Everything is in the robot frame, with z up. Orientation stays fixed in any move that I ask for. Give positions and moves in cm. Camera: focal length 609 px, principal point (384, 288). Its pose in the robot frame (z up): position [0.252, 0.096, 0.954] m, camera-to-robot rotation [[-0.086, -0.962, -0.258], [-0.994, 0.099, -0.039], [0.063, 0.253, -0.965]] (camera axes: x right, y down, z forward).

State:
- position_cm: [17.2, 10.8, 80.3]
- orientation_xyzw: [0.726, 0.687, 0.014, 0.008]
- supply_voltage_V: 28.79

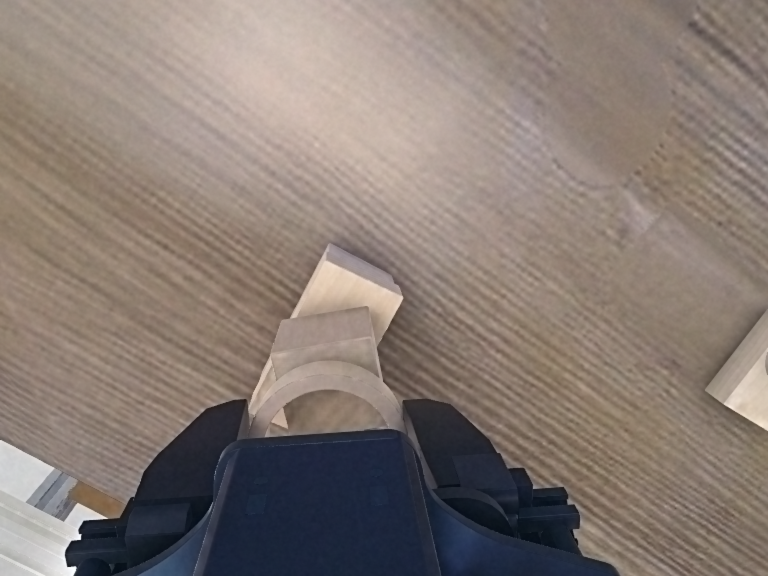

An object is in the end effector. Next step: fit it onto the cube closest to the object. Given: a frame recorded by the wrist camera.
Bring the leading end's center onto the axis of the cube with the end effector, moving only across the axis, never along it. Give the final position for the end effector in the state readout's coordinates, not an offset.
[18.1, 10.7, 80.3]
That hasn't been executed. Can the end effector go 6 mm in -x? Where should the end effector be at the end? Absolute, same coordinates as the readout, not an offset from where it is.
[16.6, 10.8, 80.3]
